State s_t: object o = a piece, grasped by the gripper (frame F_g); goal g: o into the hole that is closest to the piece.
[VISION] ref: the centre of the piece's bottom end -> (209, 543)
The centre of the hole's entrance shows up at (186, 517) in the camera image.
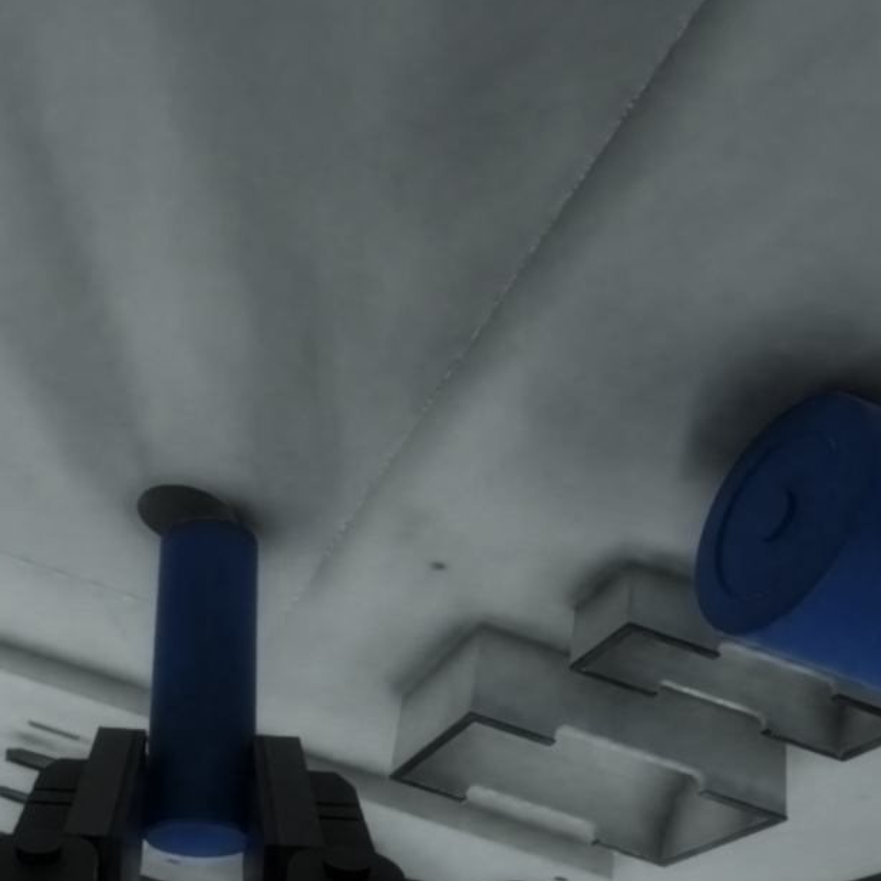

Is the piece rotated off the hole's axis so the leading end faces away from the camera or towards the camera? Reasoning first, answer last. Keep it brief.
If it were straight, the piece would be seen about 57° from end-on
It's seen about 56° from end-on
Its tail end leans 57 - 56 = 1° towards the camera, so its leading end points away from the camera
Final answer: away
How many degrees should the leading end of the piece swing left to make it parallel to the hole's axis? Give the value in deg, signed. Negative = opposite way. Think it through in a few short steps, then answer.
Leading end at (209, 543)
50 mm back along its center line: (196, 839)
If it were straight, that would be at (129, 830)
The difference has a component of 66.6 px right
At about 7.05 px/mm, that's 66.6 / 7.05 = 9.4 mm
Its tail end leans asin(9.4 / 50) = 11° that way, so its leading end points left
Final answer: -11
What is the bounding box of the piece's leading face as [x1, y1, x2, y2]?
[160, 515, 258, 570]
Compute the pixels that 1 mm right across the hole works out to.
6.1
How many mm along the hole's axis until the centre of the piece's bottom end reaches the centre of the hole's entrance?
4.1 mm
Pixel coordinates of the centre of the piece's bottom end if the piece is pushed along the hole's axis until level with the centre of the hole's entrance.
(214, 523)
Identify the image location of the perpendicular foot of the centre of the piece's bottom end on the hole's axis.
(180, 538)
